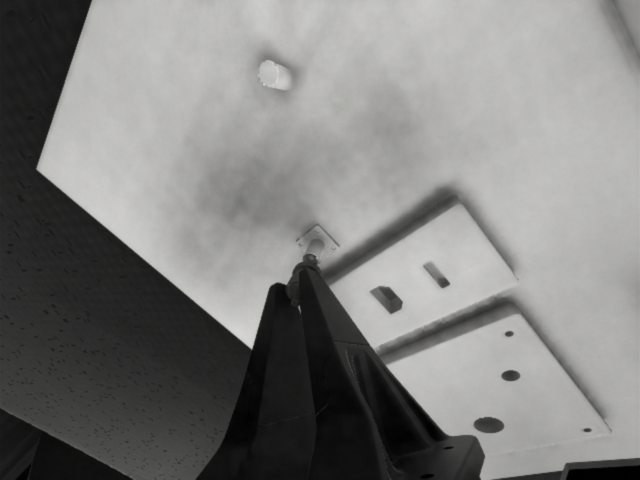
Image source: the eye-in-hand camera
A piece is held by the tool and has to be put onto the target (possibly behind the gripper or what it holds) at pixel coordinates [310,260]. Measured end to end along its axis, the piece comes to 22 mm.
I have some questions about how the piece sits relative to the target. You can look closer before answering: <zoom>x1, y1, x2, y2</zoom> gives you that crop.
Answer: <zoom>250, 220, 350, 320</zoom>
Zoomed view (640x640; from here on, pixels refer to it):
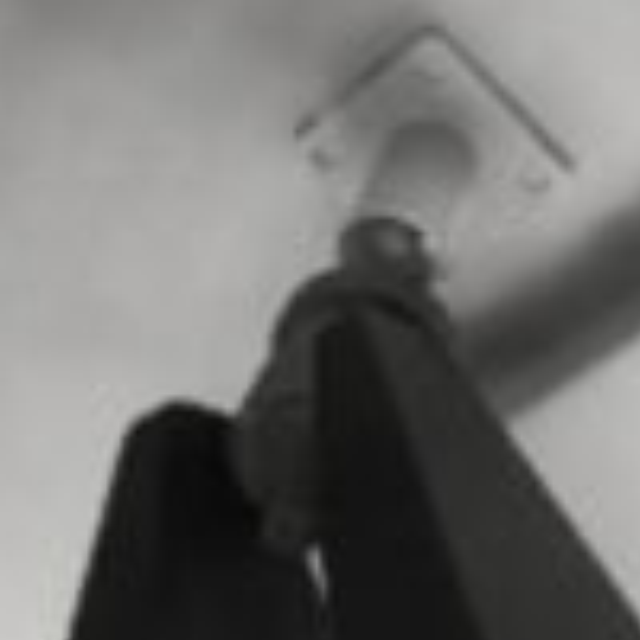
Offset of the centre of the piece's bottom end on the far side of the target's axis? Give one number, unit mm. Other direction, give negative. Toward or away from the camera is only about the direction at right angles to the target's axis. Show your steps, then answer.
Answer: Leading end at (373, 345), target at (388, 260)
Gap along the axis ≈ 0.9 mm
Pushed straight on, it lands at (375, 338)
Its miss has a component of 76.8 px further from the camera
Scale that way ≈ 10.79 px/mm
Offset = 76.8 / 10.79 = 7.1 mm
Final answer: 7.1
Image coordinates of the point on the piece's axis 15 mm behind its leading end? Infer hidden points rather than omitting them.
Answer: (319, 467)
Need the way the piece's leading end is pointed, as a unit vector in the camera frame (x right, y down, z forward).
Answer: [0.20, -0.44, 0.88]
